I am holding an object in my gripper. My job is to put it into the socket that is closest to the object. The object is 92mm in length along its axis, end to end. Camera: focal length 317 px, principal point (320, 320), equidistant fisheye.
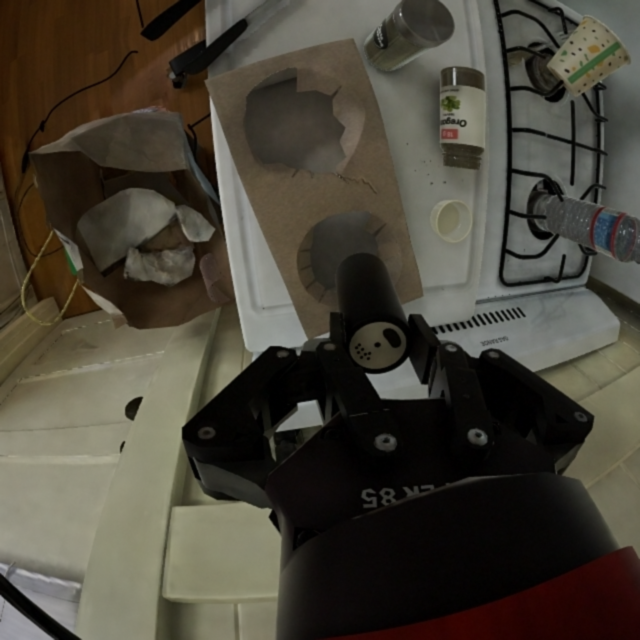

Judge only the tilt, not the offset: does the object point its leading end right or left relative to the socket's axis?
Right
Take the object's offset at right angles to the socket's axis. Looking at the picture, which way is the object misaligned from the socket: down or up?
Down
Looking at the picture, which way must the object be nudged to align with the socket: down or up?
Up
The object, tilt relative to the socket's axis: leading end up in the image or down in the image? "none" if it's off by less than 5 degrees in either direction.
none
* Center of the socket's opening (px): (351, 261)
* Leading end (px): (361, 277)
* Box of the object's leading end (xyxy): [335, 252, 387, 300]
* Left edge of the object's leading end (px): (335, 276)
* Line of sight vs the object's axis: 24 degrees
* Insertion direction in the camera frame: [-0.16, -0.46, 0.87]
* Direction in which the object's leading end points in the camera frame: [0.02, -0.51, 0.86]
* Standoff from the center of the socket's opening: 5.9 mm
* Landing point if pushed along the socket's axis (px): (359, 274)
